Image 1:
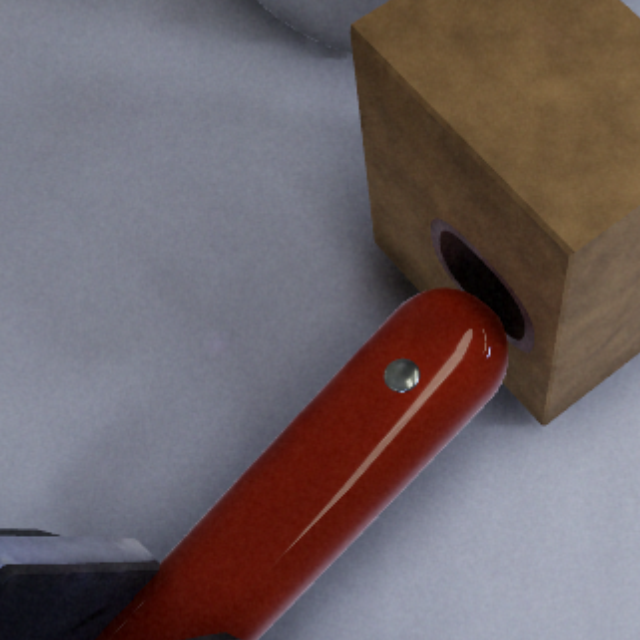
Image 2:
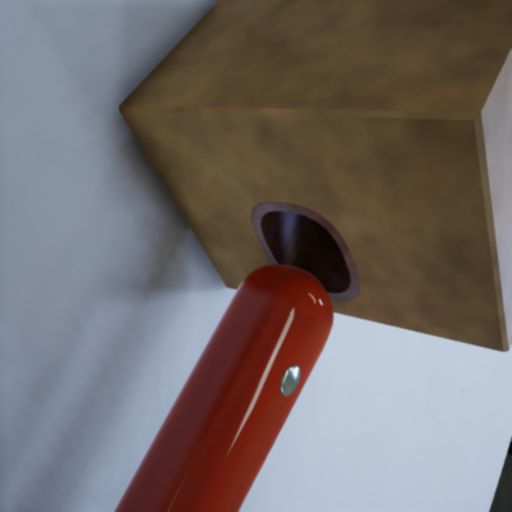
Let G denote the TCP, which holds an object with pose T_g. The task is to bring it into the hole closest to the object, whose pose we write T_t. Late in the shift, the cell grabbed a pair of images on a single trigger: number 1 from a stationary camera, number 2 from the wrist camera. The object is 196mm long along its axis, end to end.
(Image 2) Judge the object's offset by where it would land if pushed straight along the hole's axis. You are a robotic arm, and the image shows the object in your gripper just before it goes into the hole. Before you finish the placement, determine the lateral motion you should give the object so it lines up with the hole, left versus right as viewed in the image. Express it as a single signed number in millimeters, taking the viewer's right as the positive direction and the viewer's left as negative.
-1.6 mm
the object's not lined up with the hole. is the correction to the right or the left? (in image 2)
to the left
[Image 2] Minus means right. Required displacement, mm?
1.6 mm
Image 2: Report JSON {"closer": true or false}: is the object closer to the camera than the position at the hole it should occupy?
{"closer": false}
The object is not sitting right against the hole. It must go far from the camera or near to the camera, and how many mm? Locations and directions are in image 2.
Near to the camera, by 2.7 mm.
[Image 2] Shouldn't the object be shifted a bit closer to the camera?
Yes
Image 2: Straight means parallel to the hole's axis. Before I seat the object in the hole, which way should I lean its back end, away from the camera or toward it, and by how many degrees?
Toward the camera, by 10 degrees.
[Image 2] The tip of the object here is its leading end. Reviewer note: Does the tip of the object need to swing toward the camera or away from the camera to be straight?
The tip needs to swing 10° away from the camera.
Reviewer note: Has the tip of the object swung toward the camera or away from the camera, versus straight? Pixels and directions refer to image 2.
The tip has swung 10° toward the camera.
